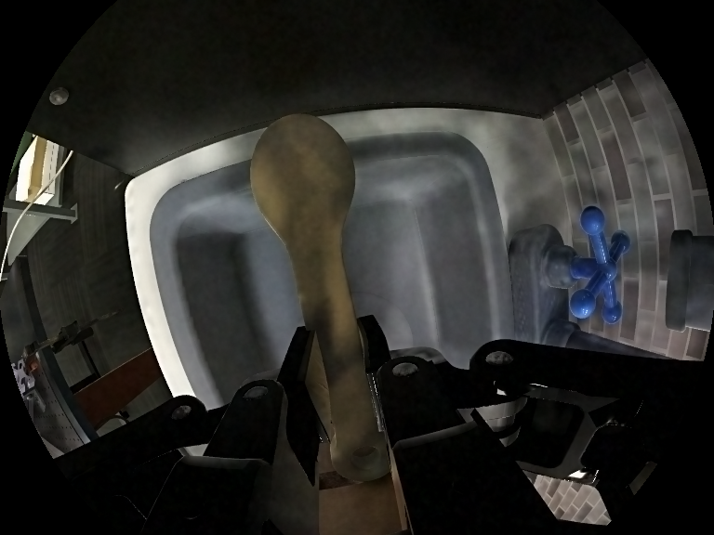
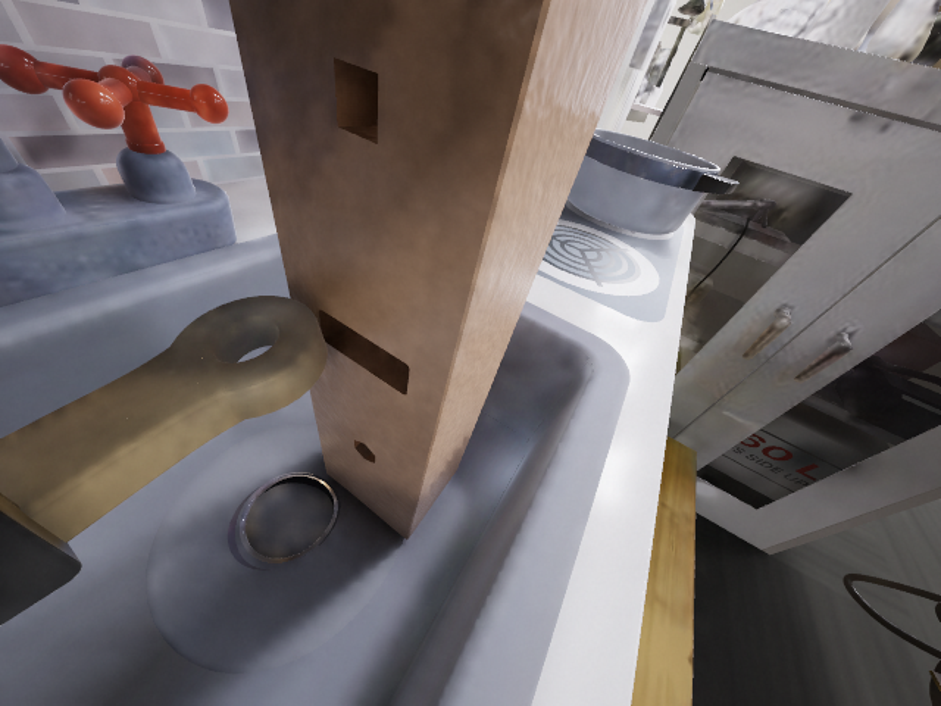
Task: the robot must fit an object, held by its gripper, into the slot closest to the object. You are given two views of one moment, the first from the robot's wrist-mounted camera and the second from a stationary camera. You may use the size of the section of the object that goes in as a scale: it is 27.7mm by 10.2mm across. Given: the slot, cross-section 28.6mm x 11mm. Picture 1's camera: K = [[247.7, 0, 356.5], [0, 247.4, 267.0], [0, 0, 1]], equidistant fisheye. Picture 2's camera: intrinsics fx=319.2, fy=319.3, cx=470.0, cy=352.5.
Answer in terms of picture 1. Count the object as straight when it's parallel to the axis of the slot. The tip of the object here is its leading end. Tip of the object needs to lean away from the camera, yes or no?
Yes

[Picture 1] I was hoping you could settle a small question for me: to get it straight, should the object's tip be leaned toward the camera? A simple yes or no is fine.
No

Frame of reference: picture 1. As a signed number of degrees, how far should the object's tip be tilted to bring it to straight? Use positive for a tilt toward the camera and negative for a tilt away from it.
-8°

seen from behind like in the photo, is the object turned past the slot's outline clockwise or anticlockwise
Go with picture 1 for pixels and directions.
anticlockwise

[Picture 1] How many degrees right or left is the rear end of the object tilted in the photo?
3° right.

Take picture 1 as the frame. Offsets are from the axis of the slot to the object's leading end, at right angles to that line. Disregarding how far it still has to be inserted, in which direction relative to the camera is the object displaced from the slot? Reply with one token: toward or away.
toward

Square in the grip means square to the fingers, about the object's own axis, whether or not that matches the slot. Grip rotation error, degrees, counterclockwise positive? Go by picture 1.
+6°

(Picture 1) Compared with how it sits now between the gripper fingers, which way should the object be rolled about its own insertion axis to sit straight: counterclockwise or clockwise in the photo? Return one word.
clockwise

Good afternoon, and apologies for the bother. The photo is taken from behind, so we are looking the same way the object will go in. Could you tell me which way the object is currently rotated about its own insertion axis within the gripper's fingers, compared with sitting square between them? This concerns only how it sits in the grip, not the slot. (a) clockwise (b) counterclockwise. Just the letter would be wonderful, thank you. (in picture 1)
b

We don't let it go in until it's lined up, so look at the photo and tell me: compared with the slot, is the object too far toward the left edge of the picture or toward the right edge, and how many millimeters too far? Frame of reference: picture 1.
Toward the right edge, 14.1 mm
